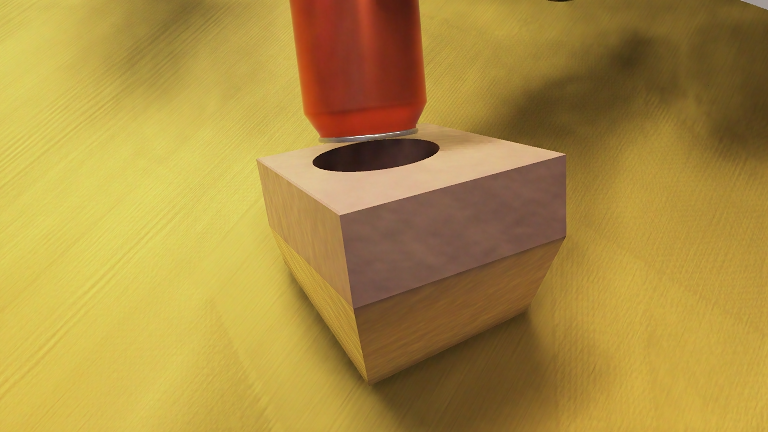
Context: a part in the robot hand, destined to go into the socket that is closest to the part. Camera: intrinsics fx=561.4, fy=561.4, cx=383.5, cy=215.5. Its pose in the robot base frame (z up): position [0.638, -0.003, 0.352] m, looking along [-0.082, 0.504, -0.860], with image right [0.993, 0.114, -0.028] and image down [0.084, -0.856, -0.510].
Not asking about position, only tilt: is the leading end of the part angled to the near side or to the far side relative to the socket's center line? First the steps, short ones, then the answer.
If it were straight, the part would be seen about 78° from end-on
It's seen about 87° from end-on
Its rear end leans 87 - 78 = 9° to the far side, so its leading end points to the near side
=> Near side
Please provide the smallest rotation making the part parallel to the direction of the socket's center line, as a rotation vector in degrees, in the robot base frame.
[8, 1, 1]
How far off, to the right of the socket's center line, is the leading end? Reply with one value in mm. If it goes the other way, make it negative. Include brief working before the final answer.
Leading end at (368, 137), socket at (375, 153)
Gap along the axis ≈ 9.8 mm
Pushed straight in, it lands at (370, 154)
Its miss has a component of 5.2 px left
Scale that way ≈ 1.82 px/mm
Offset = 5.2 / 1.82 = 2.9 mm
=> -2.9
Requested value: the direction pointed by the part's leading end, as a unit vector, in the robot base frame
[0.17, -0.72, -0.67]
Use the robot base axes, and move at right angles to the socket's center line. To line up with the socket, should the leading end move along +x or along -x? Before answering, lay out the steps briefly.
Move right ≈ 2.9 mm, along [0.98, 0.22, 0.03]
Move to the far side ≈ 1.6 mm, along [-0.15, 0.76, -0.64]
x: 2.9 × 0.98 + 1.6 × -0.15 = 2.6 mm
=> +x
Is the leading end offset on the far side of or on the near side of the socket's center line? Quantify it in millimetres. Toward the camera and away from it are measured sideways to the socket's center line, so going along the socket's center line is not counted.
Hard to tell from this view: probably between 6.0 mm to the near side and 4.0 mm to the far side. I'd look again from closer, or from another side.
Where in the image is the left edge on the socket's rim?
(312, 161)
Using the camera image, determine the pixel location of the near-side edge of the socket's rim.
(378, 170)
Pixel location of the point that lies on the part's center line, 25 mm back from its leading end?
(363, 90)
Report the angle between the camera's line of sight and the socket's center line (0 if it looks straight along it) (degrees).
77
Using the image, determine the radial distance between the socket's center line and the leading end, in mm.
3.3
